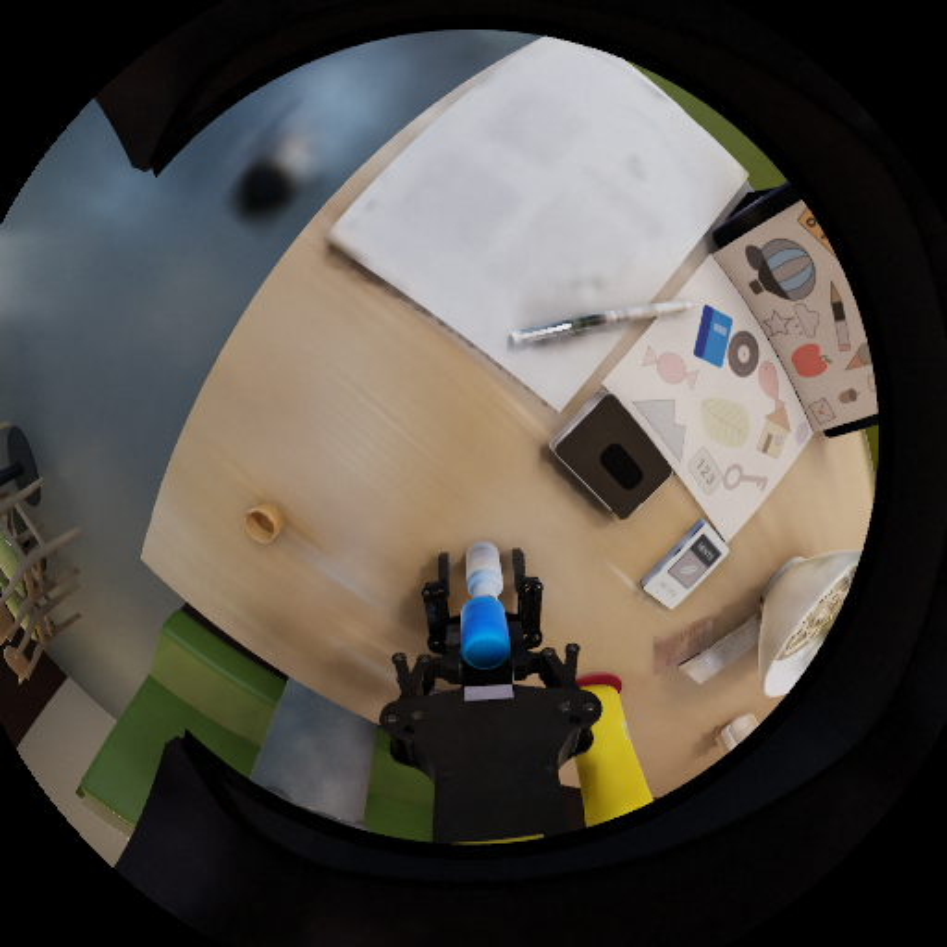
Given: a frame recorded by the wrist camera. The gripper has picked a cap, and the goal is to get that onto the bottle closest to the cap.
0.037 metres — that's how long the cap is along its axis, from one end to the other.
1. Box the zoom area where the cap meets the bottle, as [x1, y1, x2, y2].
[370, 510, 560, 700]
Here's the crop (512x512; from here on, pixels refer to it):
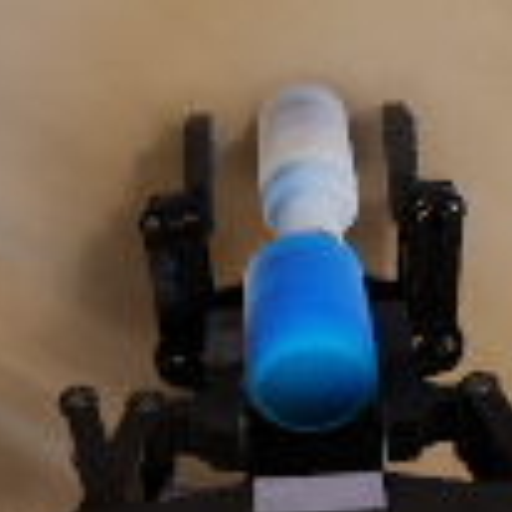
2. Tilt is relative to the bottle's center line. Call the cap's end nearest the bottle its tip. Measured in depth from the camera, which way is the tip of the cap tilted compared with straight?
Away from the camera
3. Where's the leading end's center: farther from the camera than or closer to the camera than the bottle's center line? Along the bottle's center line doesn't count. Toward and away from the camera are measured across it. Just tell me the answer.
closer
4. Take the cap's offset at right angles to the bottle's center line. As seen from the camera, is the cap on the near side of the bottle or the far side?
near
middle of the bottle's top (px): (313, 247)
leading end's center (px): (303, 280)
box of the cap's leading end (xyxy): [244, 231, 361, 327]
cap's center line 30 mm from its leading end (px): (310, 365)
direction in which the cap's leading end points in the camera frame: [-0.02, -0.21, 0.98]
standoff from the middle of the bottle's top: 29.6 mm
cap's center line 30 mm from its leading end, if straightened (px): (310, 380)
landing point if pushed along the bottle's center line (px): (297, 200)
